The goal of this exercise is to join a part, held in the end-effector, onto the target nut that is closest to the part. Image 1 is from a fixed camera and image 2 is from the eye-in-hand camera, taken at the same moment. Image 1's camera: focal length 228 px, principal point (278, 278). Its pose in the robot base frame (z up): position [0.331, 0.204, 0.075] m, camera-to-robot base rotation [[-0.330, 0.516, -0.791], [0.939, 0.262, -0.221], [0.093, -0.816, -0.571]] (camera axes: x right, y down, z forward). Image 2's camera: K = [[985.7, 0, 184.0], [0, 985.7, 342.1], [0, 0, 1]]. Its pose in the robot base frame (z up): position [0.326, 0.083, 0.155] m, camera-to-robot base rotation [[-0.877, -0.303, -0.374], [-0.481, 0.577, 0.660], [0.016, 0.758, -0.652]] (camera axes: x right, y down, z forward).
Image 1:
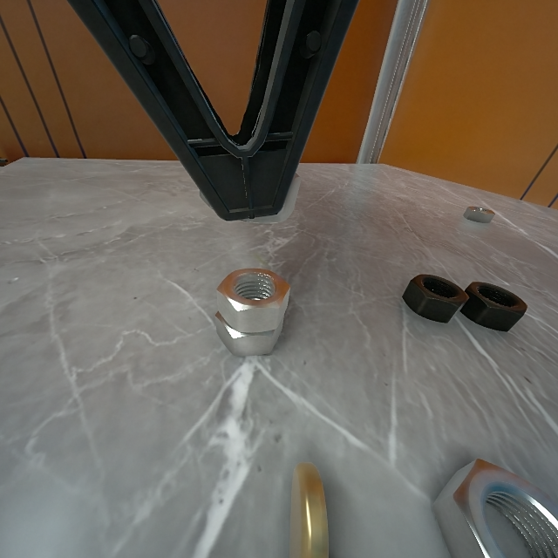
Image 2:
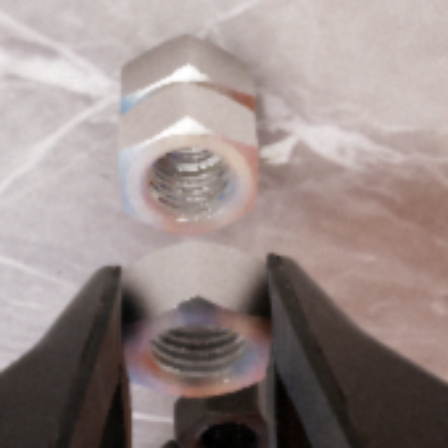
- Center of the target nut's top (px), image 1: (254, 284)
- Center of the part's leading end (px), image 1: (248, 208)
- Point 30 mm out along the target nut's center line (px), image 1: (257, 198)
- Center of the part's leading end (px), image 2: (195, 290)
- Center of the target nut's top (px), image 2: (189, 185)
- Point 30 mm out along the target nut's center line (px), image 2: (192, 316)
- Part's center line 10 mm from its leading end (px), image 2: (198, 346)
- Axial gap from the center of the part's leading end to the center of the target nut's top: 27 mm
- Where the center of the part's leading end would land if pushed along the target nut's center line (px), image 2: (192, 173)
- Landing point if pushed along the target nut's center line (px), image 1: (247, 284)
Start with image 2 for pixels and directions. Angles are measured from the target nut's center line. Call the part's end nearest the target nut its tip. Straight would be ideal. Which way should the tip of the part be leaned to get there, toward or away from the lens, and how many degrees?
Away from the lens, 7°
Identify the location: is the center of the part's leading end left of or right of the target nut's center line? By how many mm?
1 mm right
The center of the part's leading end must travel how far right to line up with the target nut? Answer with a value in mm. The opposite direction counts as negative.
-1
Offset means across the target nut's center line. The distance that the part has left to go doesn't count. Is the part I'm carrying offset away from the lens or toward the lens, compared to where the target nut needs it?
It's offset toward the lens.
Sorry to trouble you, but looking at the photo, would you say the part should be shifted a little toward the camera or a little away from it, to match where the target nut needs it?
away
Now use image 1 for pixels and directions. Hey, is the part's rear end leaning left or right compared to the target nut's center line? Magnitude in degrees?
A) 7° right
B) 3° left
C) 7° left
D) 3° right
A
